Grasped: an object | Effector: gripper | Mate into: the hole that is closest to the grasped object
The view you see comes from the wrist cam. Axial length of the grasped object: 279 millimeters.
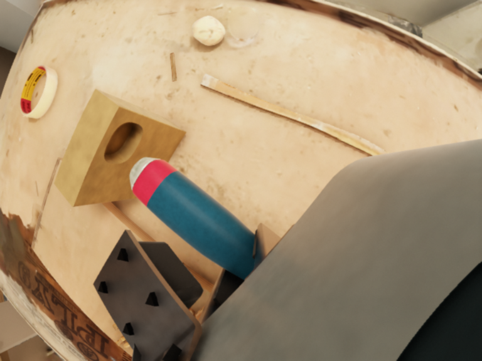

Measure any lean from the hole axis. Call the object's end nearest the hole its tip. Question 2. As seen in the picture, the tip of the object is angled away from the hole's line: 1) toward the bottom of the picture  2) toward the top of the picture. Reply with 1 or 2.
2
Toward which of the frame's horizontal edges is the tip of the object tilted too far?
Toward the top edge
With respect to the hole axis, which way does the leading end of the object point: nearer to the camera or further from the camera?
nearer
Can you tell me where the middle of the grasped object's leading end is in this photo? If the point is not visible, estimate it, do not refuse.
(137, 166)
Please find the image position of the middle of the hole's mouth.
(124, 143)
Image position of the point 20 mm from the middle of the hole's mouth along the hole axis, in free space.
(141, 158)
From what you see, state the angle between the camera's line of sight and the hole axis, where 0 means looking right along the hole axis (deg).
54°
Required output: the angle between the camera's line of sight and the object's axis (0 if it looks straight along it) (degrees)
68°
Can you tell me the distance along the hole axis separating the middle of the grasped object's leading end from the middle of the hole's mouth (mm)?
21 mm
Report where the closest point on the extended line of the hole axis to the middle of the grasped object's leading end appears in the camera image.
(142, 158)
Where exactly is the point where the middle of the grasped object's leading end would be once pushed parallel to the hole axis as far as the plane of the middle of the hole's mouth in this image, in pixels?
(119, 151)
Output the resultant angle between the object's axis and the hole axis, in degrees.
9°
